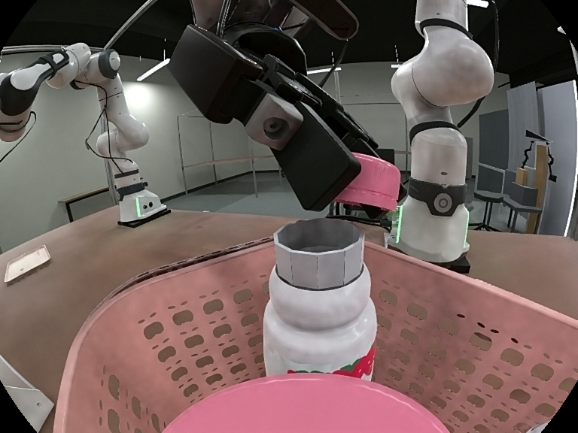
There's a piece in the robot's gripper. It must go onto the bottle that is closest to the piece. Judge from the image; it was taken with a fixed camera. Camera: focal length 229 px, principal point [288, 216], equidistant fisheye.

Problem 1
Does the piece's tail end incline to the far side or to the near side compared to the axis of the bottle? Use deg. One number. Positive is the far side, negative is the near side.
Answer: 16.5
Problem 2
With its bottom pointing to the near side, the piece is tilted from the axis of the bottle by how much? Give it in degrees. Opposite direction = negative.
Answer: 16.5
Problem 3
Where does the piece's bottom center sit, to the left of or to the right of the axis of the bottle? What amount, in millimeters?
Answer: Right, 11.1 mm
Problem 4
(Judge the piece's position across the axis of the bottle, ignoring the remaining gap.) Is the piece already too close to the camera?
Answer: No
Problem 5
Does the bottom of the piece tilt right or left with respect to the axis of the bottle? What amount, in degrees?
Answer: Left, 10.9°
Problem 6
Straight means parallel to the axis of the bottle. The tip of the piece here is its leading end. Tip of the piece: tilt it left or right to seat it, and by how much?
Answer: Right by 10.9°
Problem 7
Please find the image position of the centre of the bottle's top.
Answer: [318, 232]
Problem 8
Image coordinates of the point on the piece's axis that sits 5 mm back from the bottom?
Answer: [349, 190]
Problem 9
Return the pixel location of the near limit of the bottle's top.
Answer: [315, 254]
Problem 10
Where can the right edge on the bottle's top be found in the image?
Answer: [364, 232]
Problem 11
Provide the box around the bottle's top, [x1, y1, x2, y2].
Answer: [273, 217, 364, 254]
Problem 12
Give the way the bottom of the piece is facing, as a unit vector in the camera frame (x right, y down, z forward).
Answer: [-0.17, 0.98, 0.07]
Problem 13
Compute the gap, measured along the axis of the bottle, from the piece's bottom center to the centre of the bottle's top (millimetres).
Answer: 8.6 mm
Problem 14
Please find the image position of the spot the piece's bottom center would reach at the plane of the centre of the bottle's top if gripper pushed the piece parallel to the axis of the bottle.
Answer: [346, 222]
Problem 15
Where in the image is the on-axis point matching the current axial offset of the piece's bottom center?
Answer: [318, 210]
